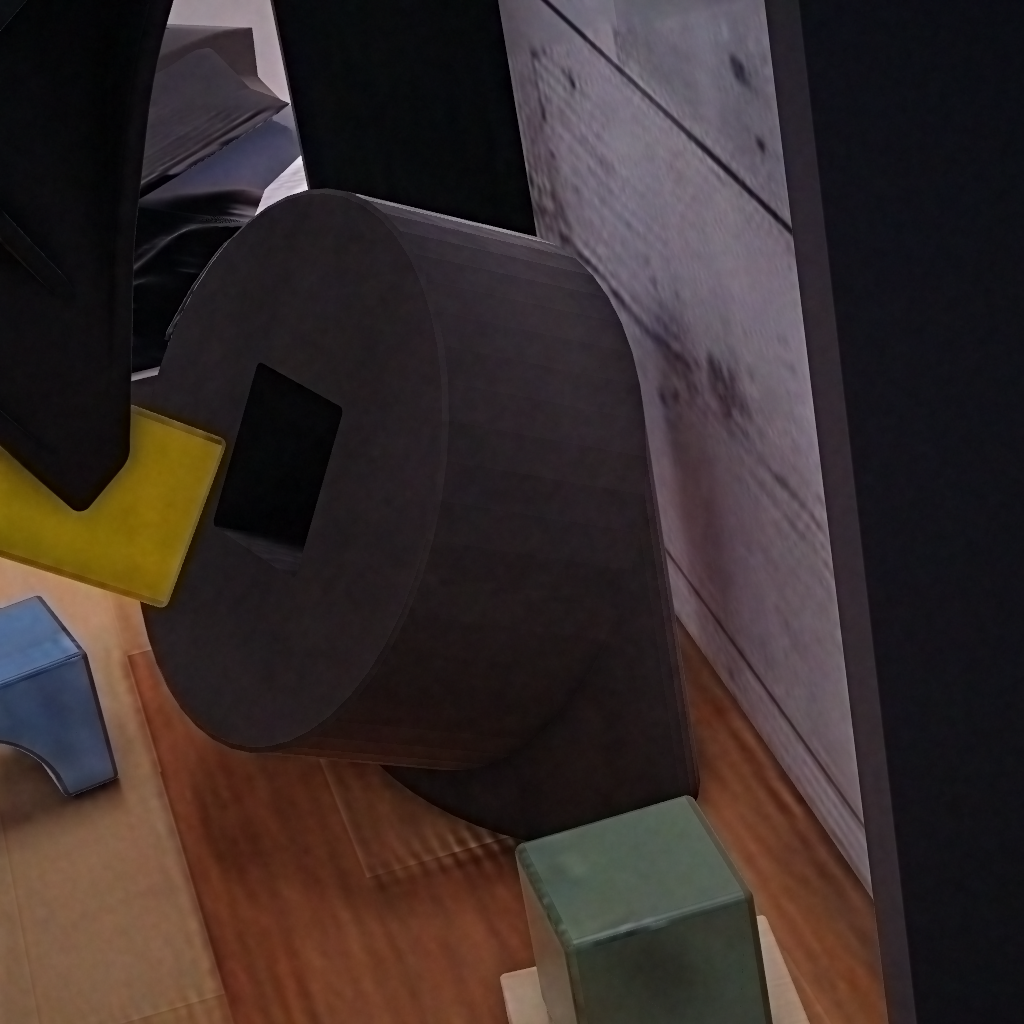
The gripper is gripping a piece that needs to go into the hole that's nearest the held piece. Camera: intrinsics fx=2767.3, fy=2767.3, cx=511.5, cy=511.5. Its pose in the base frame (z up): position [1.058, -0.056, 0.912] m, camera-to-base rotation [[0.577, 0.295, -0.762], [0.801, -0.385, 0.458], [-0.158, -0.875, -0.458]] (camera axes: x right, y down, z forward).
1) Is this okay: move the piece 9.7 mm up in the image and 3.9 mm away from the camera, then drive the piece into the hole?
No. Swing the piece's back end 8.9° down in the image and 2.8° away from the camera, pivoting on its leading end. Twist it 6.1° clockwise, as seen from its back end. Then make that move, and guide it straight in.

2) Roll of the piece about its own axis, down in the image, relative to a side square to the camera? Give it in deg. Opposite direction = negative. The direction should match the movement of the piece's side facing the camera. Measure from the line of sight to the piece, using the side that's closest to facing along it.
+2.0

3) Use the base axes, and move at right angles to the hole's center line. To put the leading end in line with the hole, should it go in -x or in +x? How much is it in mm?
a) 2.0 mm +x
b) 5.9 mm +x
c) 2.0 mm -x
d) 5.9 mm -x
d

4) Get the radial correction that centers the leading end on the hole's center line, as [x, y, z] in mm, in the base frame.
[-5.9, 4.6, 7.4]

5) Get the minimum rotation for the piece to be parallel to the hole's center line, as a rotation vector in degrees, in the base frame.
[9, -1, -1]
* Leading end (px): (155, 507)
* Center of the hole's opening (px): (276, 468)
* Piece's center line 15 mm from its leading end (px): (81, 482)
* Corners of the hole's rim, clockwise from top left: (258, 360), (344, 408), (294, 580), (212, 524)
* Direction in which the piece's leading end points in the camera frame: [0.72, 0.27, 0.63]
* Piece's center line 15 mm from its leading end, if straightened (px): (76, 495)
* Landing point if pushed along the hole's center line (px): (279, 525)
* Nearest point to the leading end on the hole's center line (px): (152, 448)
